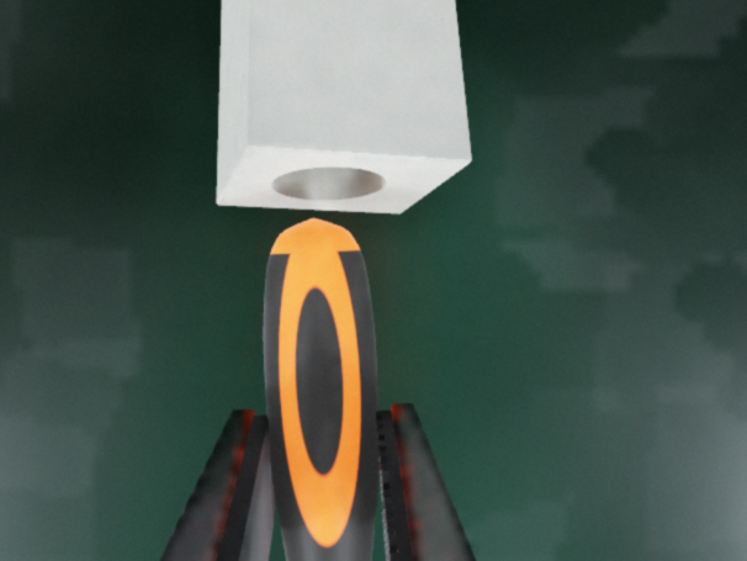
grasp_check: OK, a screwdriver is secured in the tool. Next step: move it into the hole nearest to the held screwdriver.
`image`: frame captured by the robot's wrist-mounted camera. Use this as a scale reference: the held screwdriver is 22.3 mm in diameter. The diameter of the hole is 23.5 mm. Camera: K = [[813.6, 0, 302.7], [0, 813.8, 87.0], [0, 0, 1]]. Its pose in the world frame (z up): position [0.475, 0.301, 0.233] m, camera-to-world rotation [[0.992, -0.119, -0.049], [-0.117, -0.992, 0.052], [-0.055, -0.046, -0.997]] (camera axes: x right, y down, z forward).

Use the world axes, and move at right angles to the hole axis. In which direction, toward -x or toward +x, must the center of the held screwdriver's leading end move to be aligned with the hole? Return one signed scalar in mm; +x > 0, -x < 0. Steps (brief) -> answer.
Move to the right ≈ 3.3 mm, along [1.00, -0.09, -0.04]
Move away from the viewer ≈ -2.8 mm, along [-0.07, -0.35, -0.93]
x: 3.3 × 1.0 + -2.8 × -0.07 = 3.5 mm
Answer: +3.5
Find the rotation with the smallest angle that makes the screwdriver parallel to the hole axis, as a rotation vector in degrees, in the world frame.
[-12, 1, -1]
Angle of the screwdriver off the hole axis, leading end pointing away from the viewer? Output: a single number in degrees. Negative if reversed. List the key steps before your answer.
If it were straight, the screwdriver would be seen about 76° from end-on
It's seen about 88° from end-on
Its back end leans 88 - 76 = 12° away from the viewer, so its leading end points toward the viewer
Answer: -12
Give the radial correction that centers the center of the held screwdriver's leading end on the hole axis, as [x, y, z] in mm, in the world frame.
[3.4, 0.7, 2.5]
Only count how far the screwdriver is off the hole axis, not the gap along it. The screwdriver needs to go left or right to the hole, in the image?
Right
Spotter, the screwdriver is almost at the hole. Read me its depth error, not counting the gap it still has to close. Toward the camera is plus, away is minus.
-2.8 mm
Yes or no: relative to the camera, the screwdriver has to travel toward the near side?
Yes
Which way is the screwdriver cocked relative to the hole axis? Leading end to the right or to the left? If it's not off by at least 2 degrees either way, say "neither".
neither
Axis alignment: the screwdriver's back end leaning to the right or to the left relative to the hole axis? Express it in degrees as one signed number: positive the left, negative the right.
-1
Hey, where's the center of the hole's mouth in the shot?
[328, 184]
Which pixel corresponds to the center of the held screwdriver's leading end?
[313, 217]
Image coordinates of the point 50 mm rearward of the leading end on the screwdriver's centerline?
[325, 479]
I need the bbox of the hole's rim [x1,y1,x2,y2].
[271, 167, 385, 200]
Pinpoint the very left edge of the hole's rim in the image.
[271, 186]
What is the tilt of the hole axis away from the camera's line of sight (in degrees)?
73 degrees
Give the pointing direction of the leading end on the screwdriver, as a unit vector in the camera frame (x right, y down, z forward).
[-0.04, -0.98, 0.20]
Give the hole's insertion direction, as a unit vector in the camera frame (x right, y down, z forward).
[-0.02, -0.92, 0.40]
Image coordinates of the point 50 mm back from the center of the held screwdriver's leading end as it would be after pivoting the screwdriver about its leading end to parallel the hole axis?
[319, 489]
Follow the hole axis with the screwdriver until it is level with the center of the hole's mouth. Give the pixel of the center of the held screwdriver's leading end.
[312, 188]
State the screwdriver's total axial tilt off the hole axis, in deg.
12 degrees
